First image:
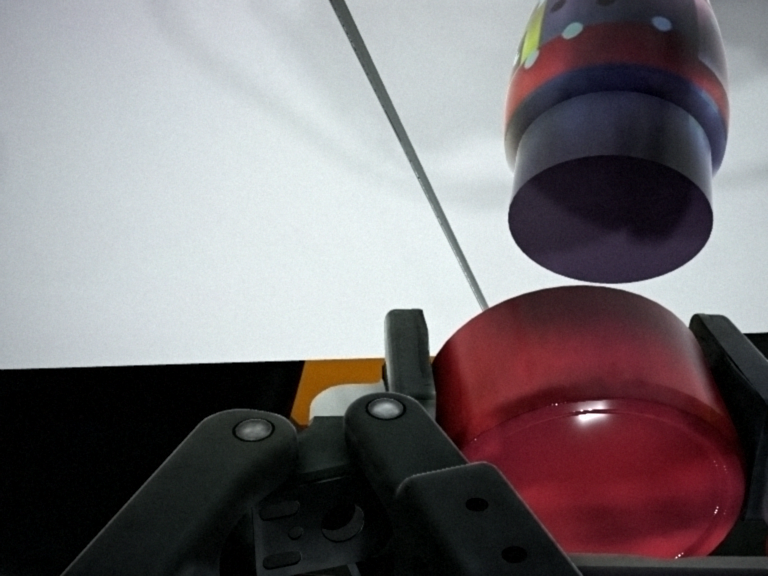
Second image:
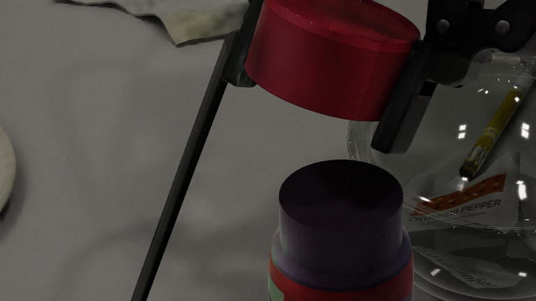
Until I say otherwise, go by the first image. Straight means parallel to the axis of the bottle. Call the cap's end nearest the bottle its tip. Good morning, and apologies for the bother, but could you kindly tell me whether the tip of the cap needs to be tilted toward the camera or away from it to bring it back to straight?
Toward

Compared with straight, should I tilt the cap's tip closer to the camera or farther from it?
Closer to the camera.

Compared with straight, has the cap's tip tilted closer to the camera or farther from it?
Farther from the camera.

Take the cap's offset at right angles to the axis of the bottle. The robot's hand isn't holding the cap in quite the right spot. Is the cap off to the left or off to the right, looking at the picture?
It's off to the left.

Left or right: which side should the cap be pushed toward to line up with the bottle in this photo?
right

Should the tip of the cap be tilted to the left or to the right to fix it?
The tip should be tilted to the right.

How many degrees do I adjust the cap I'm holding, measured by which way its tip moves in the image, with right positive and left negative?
11°

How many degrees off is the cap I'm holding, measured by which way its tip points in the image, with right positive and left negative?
-11°
